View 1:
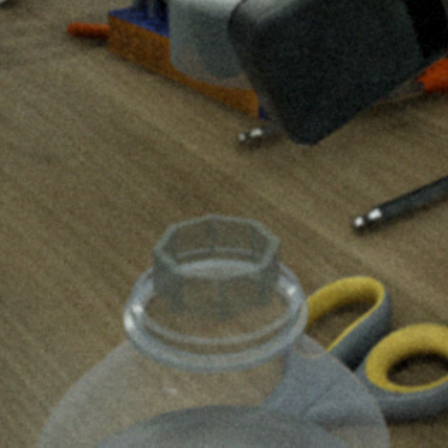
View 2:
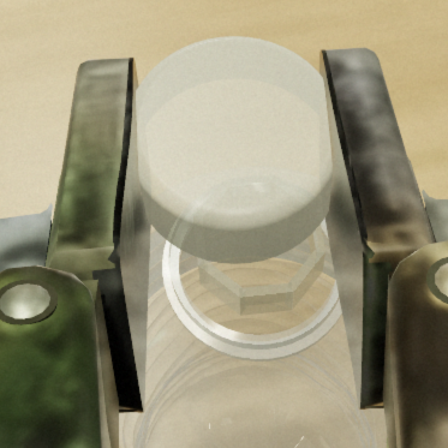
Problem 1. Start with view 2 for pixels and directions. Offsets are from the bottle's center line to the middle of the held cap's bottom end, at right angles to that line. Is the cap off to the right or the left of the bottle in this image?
The left
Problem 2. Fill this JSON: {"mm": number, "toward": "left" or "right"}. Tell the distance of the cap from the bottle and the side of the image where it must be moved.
{"mm": 3, "toward": "right"}
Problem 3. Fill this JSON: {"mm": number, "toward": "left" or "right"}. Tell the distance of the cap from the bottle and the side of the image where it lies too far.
{"mm": 3, "toward": "left"}
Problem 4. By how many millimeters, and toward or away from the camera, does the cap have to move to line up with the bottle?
5 mm away from the camera.
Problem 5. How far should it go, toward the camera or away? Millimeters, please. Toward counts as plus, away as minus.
-5 mm
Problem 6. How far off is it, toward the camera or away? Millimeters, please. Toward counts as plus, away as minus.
+5 mm
